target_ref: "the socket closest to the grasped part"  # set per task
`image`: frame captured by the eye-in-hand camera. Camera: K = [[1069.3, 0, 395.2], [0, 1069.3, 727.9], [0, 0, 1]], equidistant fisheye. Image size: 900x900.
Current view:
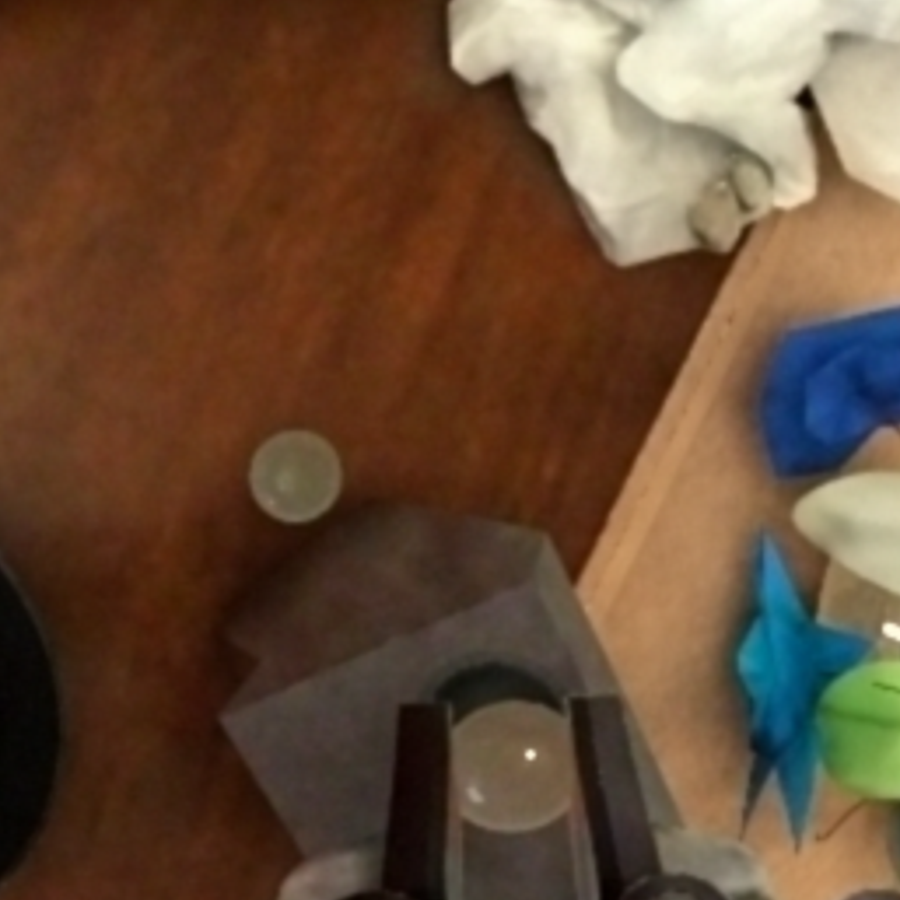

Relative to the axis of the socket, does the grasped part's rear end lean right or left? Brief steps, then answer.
Leading end at (511, 750)
10 mm back along its center line: (514, 795)
If it were straight, that would be at (503, 785)
The difference has a component of 13.1 px right
At about 7.75 px/mm, that's 13.1 / 7.75 = 1.7 mm
Its rear end leans asin(1.7 / 10) = 10° that way, so its leading end points left
Final answer: right

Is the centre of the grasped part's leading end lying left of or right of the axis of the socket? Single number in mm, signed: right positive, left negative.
+3.4

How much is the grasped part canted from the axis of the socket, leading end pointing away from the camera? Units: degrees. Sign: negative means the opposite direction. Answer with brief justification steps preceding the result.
Leading end at (511, 750)
10 mm back along its center line: (514, 795)
If it were straight, that would be at (503, 785)
The difference has a component of 7.4 px away from the camera
At about 6.71 px/mm, that's 7.4 / 6.71 = 1.1 mm
Its rear end leans asin(1.1 / 10) = 6° that way, so its leading end points towards the camera
Final answer: -6

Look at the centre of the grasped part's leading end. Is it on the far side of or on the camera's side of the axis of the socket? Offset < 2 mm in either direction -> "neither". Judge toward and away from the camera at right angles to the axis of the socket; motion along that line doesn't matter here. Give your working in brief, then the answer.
Leading end at (511, 750), socket at (494, 726)
Gap along the axis ≈ 20.1 mm
Pushed straight in, it lands at (526, 690)
Its miss has a component of 42.6 px towards the camera
Scale that way ≈ 5.8 px/mm
Offset = 42.6 / 5.8 = 7.3 mm
Final answer: camera's side

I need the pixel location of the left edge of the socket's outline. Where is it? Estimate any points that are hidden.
(427, 708)

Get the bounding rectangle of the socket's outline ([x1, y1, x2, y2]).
[426, 663, 563, 785]

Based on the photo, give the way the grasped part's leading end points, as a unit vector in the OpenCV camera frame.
[0.06, -0.57, 0.82]

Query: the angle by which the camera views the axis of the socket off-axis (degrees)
27 deg

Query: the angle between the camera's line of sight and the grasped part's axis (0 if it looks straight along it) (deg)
36 deg

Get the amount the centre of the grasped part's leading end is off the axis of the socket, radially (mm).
8.1 mm
